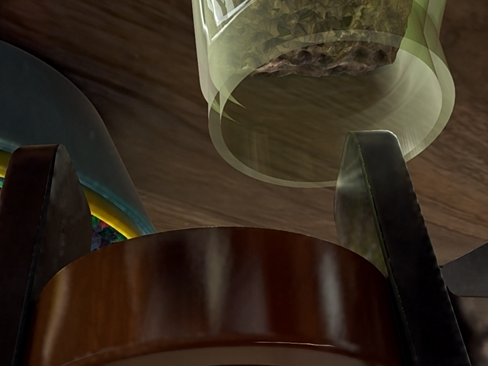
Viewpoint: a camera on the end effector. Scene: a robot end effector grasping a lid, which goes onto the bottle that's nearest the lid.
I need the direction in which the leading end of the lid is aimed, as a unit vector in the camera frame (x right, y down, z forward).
[-0.07, -0.78, 0.63]
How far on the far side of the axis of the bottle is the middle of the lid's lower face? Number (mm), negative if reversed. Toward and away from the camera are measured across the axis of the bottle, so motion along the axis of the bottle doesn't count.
0
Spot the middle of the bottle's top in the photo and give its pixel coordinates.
[329, 122]
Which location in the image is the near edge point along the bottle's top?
[334, 29]
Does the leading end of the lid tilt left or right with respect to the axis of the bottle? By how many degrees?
left, 1°
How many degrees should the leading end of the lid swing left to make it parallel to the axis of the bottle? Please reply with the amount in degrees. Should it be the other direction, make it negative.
-1
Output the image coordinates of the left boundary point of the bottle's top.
[208, 134]
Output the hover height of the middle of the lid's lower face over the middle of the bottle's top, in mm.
31 mm
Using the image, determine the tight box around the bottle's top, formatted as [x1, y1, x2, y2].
[209, 30, 455, 188]
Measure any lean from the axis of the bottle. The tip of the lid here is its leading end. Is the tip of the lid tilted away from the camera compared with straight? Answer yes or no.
yes
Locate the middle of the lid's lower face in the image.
[219, 322]
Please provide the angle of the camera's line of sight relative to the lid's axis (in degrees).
65°
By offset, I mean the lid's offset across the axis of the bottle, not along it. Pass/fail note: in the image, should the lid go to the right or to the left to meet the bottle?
To the right
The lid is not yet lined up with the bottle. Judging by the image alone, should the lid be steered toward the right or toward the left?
Toward the right
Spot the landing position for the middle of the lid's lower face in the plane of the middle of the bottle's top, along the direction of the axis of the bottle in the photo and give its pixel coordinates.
[215, 134]
